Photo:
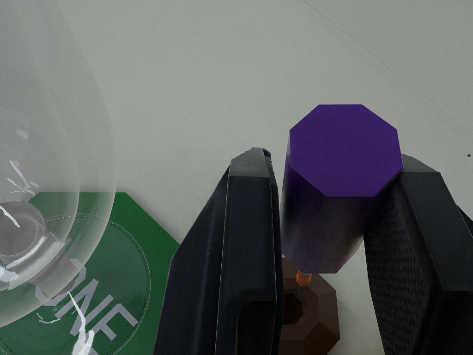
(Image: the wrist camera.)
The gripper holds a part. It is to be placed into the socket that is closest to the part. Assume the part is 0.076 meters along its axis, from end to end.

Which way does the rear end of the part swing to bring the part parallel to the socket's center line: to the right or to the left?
Right
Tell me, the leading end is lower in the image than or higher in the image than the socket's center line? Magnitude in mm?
3 mm higher
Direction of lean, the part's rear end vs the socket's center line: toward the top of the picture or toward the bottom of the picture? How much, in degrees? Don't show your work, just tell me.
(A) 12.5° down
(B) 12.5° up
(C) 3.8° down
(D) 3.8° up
D
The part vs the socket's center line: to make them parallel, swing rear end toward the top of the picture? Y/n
No
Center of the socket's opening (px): [288, 308]
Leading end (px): [302, 280]
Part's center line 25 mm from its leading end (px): [311, 252]
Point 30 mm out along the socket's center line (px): [308, 291]
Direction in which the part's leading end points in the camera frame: [0.03, 0.47, 0.88]
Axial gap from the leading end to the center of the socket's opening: 32 mm
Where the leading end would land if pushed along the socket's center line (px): [282, 299]
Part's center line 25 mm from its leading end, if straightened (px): [325, 258]
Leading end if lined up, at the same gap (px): [310, 290]
